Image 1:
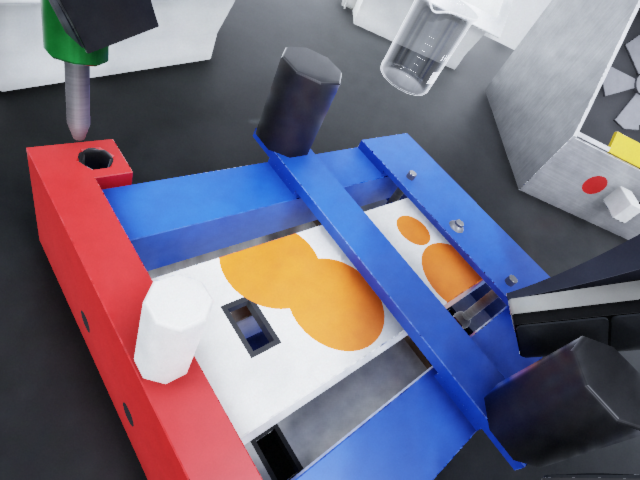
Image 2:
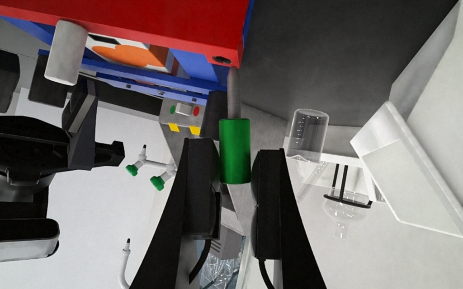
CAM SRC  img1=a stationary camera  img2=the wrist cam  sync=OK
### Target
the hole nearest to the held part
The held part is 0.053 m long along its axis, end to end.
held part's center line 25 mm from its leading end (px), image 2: (234, 121)
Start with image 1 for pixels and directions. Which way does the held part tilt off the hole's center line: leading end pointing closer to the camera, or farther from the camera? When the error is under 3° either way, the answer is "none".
closer
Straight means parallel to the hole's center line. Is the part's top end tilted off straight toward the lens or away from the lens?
Away from the lens, 13.9 degrees.
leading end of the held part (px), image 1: (78, 139)
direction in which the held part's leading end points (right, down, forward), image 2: [-0.02, -1.00, -0.03]
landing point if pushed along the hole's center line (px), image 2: (234, 60)
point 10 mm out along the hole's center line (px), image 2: (217, 81)
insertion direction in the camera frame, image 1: [-0.38, 0.62, 0.69]
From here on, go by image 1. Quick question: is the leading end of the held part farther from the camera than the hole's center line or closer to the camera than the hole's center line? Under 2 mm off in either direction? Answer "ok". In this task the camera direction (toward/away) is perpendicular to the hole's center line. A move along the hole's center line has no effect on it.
farther
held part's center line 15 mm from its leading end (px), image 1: (77, 90)
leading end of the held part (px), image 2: (233, 66)
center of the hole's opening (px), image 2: (222, 60)
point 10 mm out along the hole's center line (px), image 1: (96, 131)
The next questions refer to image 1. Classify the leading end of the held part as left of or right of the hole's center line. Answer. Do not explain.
left
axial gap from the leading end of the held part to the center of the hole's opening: 3 mm
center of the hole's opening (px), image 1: (96, 158)
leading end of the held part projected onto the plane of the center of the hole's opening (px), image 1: (79, 145)
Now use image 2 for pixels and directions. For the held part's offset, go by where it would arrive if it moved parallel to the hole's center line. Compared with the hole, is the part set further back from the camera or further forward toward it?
Further forward
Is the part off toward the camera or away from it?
toward
